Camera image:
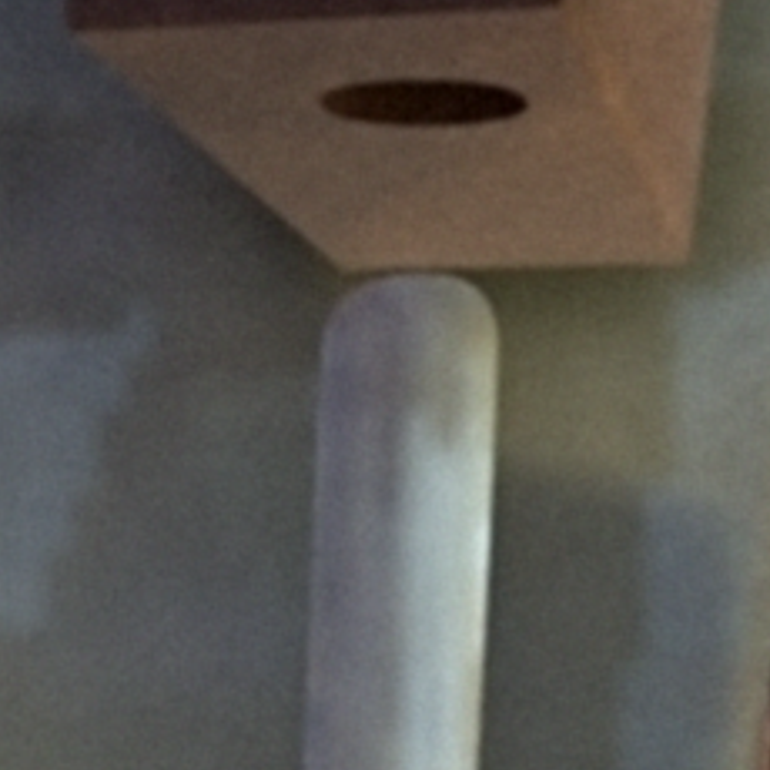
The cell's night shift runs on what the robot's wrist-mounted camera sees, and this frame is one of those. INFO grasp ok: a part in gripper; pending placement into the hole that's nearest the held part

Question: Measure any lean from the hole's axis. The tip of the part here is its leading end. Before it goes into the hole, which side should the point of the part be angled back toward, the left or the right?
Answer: It should be angled back toward the right.

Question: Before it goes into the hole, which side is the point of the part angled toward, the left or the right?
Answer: It's angled toward the left.

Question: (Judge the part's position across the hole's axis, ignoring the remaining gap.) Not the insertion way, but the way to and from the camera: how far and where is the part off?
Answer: 2.3 mm too close to the camera

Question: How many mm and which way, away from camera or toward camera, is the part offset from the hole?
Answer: 2.3 mm toward the camera.

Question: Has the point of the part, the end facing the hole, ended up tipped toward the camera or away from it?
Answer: Away from it

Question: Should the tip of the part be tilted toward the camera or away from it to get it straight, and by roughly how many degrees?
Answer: Toward the camera, 9°
